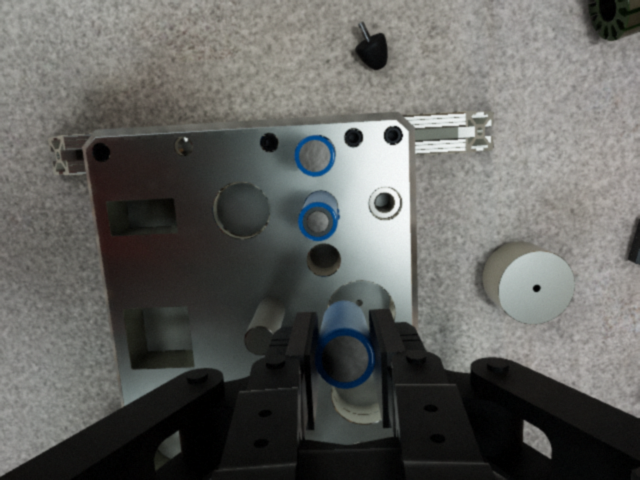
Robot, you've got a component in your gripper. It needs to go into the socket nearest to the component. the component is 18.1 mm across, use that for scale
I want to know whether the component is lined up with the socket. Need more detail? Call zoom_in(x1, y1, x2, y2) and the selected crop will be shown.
zoom_in(250, 200, 510, 460)
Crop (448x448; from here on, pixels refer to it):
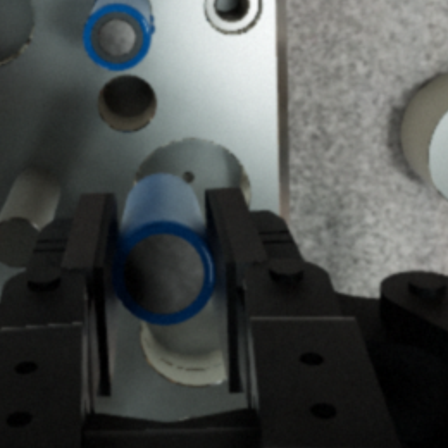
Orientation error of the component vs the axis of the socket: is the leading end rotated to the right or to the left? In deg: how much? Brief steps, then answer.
Leading end at [162, 208]
50 mm back along its center line: [163, 255]
If it were straight, that would be at [169, 305]
The difference has a component of 6.5 px to the left
At about 5.31 px/mm, that's 6.5 / 5.31 = 1.2 mm
Its rear end leans asin(1.2 / 50) = 1° that way, so its leading end points to the right
Answer: 1 degree right
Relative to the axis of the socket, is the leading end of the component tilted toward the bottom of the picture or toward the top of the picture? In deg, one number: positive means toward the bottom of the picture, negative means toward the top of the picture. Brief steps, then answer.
Leading end at [162, 208]
50 mm back along its center line: [163, 255]
If it were straight, that would be at [169, 305]
The difference has a component of 47.4 px toward the top of the picture
At about 4.93 px/mm, that's 47.4 / 4.93 = 9.6 mm
Its rear end leans asin(9.6 / 50) = 11° that way, so its leading end points toward the bottom of the picture
Answer: +11
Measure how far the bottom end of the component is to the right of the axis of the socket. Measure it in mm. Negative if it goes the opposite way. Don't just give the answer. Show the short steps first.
Leading end at [162, 208], socket at [127, 103]
Gap along the axis ≈ 66.3 mm
Pushed straight in, it lands at [156, 135]
Its miss has a component of 29.4 px to the right
Scale that way ≈ 3.05 px/mm
Offset = 29.4 / 3.05 = 9.6 mm
Answer: +9.6
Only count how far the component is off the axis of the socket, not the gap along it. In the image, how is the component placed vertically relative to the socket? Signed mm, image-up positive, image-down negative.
-10.7 mm
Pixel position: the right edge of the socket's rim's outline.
[155, 103]
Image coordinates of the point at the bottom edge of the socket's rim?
[127, 131]
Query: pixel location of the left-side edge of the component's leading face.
[125, 208]
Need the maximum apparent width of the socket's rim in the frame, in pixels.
57
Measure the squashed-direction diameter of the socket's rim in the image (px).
54
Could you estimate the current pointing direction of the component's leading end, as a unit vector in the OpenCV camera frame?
[0.05, 0.00, 1.00]
